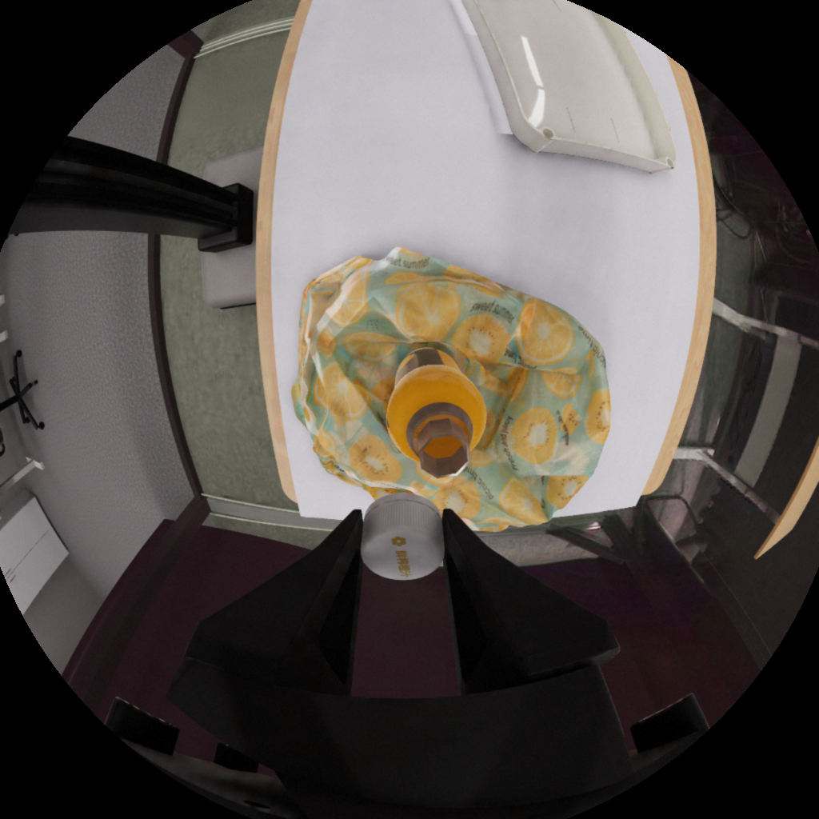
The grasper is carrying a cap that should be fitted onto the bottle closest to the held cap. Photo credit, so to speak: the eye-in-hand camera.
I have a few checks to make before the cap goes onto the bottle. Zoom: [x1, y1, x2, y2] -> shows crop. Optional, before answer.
[300, 390, 530, 620]
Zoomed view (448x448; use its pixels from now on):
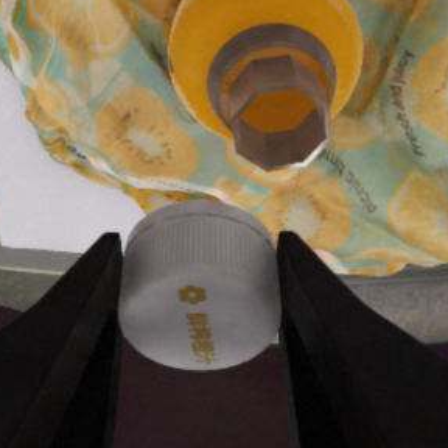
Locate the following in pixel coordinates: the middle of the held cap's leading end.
[200, 256]
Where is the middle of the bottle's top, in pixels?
[282, 129]
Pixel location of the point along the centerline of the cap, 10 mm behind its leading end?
[200, 292]
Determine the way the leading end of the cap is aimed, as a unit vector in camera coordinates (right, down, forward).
[-0.01, -0.40, 0.92]
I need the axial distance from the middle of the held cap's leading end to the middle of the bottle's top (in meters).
0.0321
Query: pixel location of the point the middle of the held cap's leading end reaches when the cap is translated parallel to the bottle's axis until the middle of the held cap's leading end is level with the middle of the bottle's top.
[201, 167]
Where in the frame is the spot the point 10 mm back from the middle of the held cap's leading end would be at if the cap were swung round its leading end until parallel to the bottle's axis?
[200, 291]
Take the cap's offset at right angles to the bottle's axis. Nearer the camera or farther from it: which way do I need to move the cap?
Nearer the camera.
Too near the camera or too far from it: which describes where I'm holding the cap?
Too far from it.
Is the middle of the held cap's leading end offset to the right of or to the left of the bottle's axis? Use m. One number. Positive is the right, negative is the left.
-0.0207
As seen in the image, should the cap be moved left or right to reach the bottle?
Right
